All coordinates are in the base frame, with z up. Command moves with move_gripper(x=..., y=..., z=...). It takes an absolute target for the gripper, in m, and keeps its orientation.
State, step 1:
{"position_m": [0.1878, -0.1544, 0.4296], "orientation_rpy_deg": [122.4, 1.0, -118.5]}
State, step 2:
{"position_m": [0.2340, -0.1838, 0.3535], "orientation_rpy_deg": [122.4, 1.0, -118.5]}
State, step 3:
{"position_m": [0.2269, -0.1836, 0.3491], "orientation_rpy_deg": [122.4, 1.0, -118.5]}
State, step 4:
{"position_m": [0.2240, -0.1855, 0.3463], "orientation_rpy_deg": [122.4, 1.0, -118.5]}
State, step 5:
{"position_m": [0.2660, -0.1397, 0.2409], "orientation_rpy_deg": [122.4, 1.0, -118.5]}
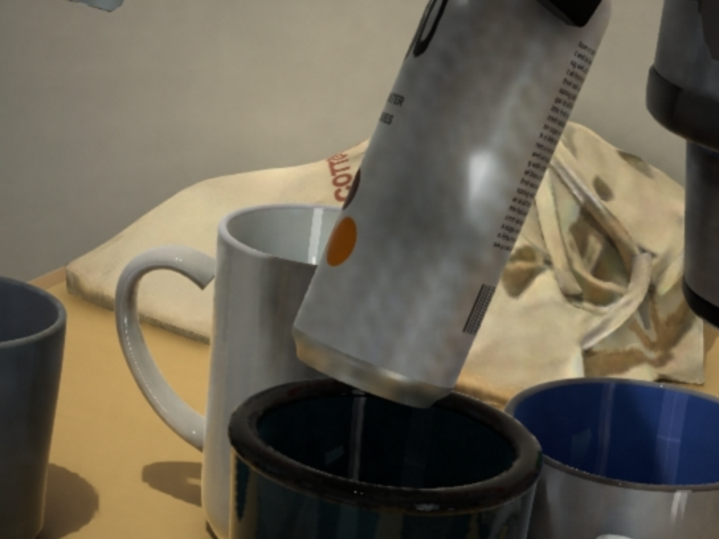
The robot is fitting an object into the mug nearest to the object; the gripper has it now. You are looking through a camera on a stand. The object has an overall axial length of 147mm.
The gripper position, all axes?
[0.2660, -0.1397, 0.2409]
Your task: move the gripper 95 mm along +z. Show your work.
Now at [0.2660, -0.1397, 0.2409]
Move by [0.0000, 0.0000, 0.0950]
x: 0.2660 + 0.0000 = 0.2660
y: -0.1397 + 0.0000 = -0.1397
z: 0.2409 + 0.0950 = 0.3359
=> move_gripper(x=0.2660, y=-0.1397, z=0.3359)
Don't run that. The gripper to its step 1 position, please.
move_gripper(x=0.1878, y=-0.1544, z=0.4296)
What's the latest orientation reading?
[122.4, 1.0, -118.5]
